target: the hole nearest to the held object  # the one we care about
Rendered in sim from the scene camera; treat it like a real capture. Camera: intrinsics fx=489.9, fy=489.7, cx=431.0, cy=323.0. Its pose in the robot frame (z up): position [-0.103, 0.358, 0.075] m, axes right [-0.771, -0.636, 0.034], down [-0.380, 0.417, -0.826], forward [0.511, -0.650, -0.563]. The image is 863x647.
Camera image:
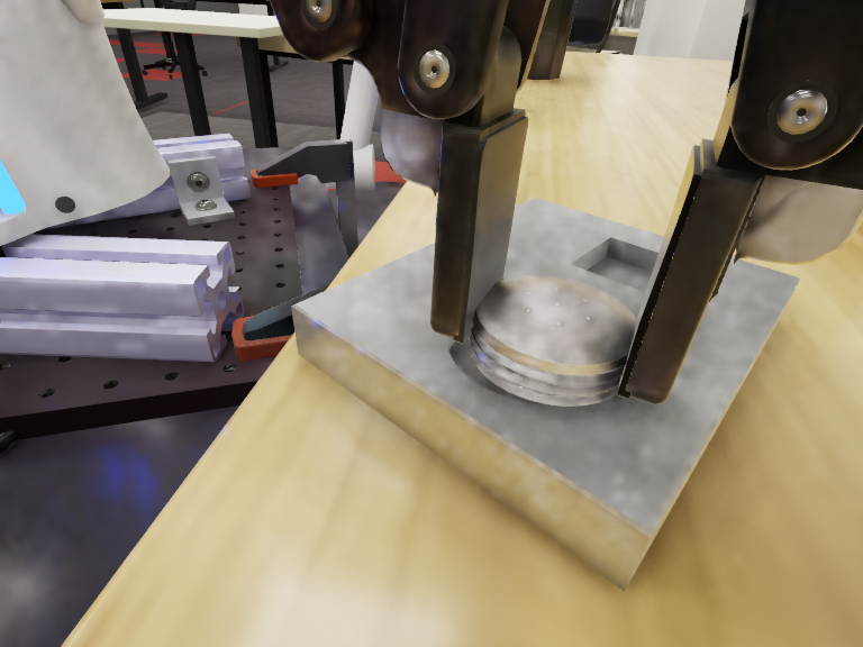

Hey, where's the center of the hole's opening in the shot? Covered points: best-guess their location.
(533, 343)
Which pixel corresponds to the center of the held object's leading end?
(547, 351)
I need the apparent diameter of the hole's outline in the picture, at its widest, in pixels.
177 px
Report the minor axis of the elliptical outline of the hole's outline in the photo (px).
101 px
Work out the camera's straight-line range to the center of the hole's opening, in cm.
10.5 cm
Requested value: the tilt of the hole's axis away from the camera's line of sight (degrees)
55°
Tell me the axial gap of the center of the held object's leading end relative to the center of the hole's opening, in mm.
4.0 mm
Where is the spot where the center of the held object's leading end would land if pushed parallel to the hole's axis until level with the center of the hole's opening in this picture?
(544, 367)
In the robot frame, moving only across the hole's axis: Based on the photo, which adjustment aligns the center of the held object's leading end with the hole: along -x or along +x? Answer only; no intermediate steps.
+x
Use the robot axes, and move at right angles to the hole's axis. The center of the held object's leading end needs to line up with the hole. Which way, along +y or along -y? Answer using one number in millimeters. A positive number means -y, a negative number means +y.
+5.3
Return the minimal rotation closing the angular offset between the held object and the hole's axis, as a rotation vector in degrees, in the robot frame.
[-1, 0, 0]
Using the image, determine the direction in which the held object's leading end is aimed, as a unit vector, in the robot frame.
[0.01, 0.01, -1.00]
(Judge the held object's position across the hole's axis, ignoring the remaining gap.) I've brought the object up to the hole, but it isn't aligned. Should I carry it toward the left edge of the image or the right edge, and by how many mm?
The left edge, 3.1 mm
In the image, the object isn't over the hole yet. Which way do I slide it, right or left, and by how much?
Left, 3.1 mm
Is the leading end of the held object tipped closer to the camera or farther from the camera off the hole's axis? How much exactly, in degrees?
closer, 1°
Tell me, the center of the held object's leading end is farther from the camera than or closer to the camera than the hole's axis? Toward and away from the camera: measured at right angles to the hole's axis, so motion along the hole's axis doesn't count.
closer
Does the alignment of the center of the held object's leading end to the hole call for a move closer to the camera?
no
